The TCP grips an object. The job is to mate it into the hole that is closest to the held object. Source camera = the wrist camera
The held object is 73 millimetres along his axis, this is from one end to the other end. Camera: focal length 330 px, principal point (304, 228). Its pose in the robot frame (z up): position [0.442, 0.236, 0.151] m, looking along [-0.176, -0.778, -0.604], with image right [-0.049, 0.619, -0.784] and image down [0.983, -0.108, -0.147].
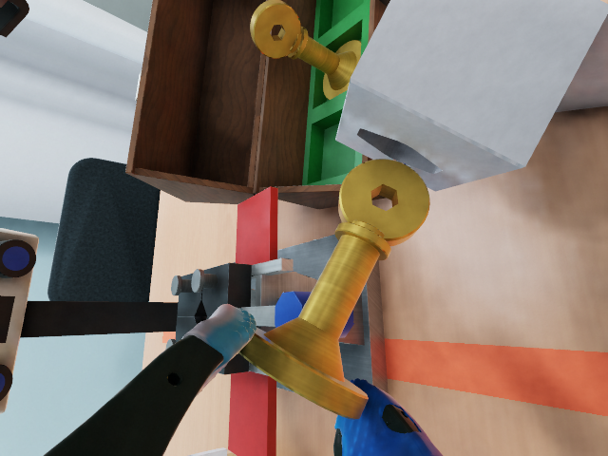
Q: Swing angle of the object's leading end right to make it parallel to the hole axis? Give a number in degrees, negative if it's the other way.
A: 0

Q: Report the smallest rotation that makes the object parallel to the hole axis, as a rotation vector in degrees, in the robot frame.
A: [7, 10, -11]

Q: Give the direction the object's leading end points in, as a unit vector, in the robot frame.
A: [-0.89, 0.18, -0.41]

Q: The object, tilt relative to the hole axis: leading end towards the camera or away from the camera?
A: Away

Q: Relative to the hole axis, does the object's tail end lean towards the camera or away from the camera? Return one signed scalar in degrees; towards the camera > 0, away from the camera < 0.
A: 17

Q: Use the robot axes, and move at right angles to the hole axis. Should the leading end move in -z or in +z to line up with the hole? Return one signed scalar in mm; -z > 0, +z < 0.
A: -2.4

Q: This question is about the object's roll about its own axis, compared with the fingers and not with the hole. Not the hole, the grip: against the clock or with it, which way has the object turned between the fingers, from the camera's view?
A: against

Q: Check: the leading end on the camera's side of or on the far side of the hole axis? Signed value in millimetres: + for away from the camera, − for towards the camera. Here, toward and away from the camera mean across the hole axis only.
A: 0.6

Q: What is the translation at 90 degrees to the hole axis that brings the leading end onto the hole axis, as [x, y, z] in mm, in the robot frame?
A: [-1.2, -1.4, 2.4]
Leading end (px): (399, 168)
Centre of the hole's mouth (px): (398, 152)
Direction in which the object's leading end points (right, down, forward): [0.48, -0.84, 0.26]
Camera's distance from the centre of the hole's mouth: 11.7 cm
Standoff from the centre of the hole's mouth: 4.4 mm
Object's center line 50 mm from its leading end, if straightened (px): (330, 300)
